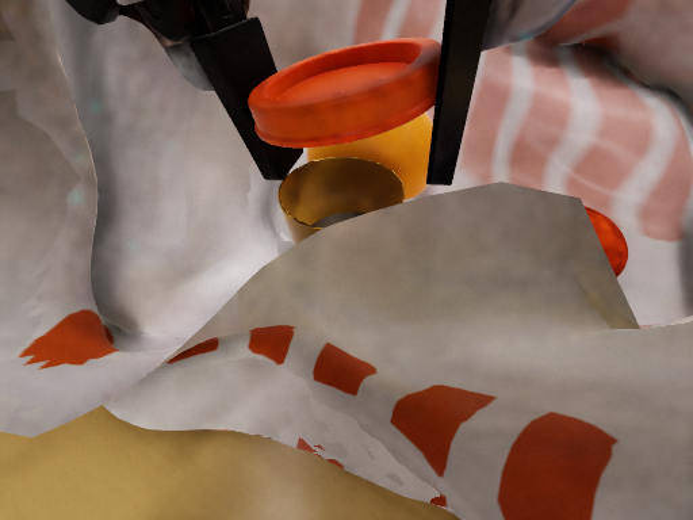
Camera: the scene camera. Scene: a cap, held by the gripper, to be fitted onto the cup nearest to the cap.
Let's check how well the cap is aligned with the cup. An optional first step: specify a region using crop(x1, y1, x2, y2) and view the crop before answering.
crop(190, 0, 490, 300)
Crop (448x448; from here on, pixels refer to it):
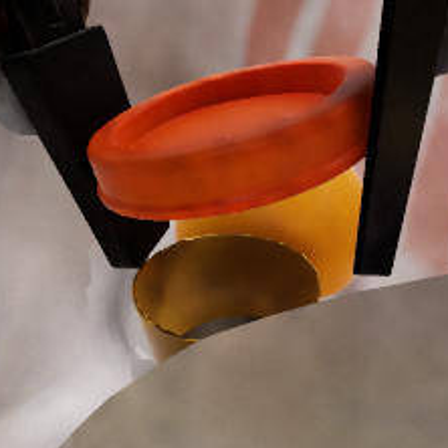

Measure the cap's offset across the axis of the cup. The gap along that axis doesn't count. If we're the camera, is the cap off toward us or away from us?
away from us

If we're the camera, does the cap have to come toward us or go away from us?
toward us

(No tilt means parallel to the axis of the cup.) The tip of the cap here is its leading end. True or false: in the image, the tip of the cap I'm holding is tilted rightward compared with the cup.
True

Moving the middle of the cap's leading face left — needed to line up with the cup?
Yes

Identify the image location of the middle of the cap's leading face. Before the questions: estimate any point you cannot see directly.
x=231, y=153

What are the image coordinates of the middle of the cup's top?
x=225, y=278

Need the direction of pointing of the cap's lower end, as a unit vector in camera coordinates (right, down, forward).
[0.21, 0.60, 0.77]

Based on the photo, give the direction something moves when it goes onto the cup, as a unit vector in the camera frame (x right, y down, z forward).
[0.03, 0.62, 0.78]

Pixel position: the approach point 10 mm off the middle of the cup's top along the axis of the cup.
x=223, y=237

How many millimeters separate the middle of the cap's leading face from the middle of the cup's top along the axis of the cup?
24.2 mm

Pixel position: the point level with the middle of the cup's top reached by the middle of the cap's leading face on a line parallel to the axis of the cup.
x=235, y=268

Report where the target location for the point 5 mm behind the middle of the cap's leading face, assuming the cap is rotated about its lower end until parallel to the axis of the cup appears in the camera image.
x=230, y=119

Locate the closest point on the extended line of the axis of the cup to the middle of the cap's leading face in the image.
x=218, y=161
